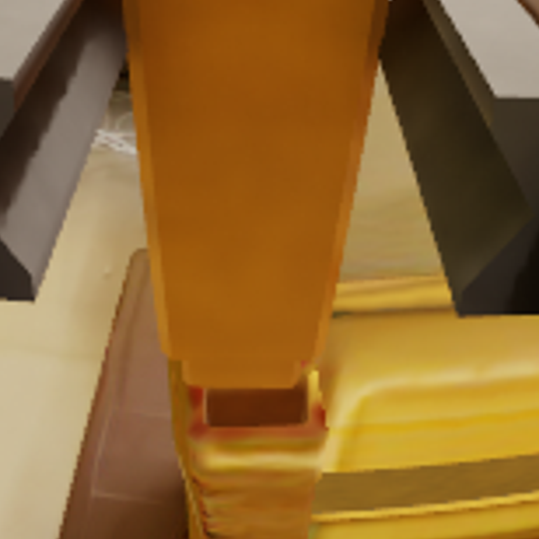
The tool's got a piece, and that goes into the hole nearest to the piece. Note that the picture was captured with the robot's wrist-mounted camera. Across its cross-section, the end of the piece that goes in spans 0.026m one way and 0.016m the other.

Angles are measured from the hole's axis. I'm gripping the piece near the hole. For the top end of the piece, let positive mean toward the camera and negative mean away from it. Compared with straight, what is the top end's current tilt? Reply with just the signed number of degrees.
7

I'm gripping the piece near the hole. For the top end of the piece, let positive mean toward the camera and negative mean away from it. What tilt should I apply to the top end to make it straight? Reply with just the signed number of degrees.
-7

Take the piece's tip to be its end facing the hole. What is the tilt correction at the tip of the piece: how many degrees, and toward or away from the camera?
7° toward the camera

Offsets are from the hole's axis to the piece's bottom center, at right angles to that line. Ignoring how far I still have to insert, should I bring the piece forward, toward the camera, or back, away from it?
I should bring it back.

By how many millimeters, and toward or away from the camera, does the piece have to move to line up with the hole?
7 mm away from the camera.

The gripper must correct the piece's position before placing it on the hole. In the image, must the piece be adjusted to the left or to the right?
To the right

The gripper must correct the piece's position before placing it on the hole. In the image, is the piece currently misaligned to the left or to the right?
To the left

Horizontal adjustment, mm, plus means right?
4 mm
